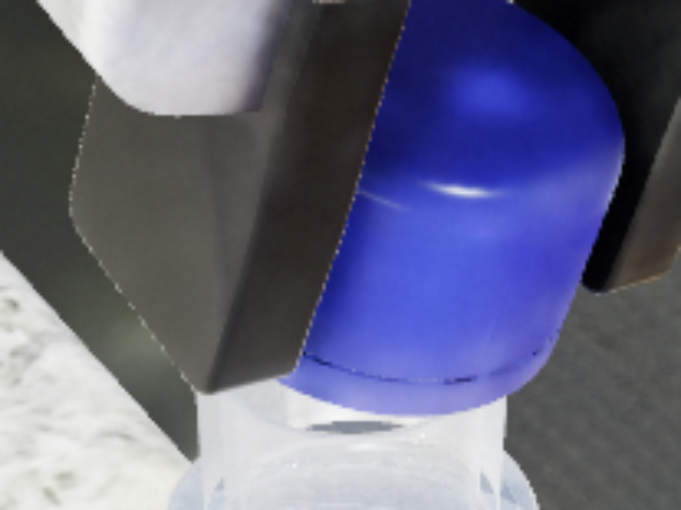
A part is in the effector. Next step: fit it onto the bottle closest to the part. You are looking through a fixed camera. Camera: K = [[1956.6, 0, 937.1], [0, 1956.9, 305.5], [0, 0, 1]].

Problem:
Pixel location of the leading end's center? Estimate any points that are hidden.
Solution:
(377, 281)
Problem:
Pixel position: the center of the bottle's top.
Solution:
(354, 345)
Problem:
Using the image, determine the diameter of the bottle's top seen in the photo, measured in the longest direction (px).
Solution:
314 px
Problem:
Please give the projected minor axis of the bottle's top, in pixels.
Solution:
196 px
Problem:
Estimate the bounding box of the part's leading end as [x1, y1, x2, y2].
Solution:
[181, 157, 558, 419]
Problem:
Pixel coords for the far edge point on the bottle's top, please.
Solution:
(355, 251)
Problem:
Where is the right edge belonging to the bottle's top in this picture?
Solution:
(510, 345)
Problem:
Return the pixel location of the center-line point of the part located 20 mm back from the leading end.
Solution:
(437, 94)
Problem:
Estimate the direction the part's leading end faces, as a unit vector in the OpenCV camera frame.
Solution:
[-0.40, 0.70, 0.59]
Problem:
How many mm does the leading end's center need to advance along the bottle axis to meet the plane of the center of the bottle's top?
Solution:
6.2 mm
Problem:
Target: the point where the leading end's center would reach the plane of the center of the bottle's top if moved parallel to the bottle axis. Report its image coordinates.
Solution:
(376, 338)
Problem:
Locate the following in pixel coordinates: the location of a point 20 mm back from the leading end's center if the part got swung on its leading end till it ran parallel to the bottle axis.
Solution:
(379, 76)
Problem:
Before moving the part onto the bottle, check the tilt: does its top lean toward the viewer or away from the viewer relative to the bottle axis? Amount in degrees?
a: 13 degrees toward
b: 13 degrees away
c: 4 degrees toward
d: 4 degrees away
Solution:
c
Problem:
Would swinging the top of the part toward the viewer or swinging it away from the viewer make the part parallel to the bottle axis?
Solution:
Away
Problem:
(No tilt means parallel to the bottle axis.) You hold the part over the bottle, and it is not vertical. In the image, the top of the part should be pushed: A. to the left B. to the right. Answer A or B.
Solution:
A
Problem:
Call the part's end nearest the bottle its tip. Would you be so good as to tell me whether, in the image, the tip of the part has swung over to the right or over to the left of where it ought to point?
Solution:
It has swung 12° over to the left.
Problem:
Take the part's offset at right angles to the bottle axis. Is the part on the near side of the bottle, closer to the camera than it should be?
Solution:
No
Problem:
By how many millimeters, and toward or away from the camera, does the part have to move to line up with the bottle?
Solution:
0.9 mm toward the camera.
